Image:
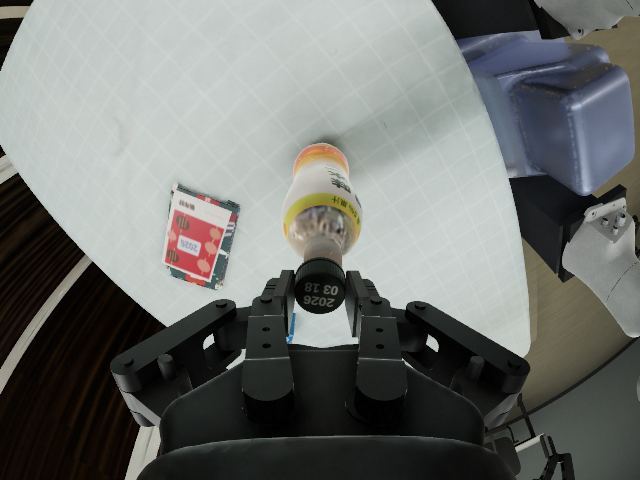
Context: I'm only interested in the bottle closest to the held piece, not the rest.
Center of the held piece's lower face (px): x=320, y=279
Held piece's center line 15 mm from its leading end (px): x=320, y=293
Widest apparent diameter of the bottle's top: 39 px
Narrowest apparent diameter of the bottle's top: 30 px
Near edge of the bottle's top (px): x=322, y=250
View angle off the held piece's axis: 32 degrees
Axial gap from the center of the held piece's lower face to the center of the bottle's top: 11.7 mm
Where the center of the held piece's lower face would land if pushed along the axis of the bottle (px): x=319, y=267
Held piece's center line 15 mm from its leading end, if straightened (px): x=320, y=296
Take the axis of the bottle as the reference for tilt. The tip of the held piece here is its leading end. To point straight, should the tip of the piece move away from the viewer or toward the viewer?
toward
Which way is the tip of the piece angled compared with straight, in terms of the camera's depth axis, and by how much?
Away from the camera, 9°
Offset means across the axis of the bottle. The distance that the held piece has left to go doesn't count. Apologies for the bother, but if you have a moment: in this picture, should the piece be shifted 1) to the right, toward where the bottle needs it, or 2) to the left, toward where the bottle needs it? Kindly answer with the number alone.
1
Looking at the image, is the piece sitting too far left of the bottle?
Yes
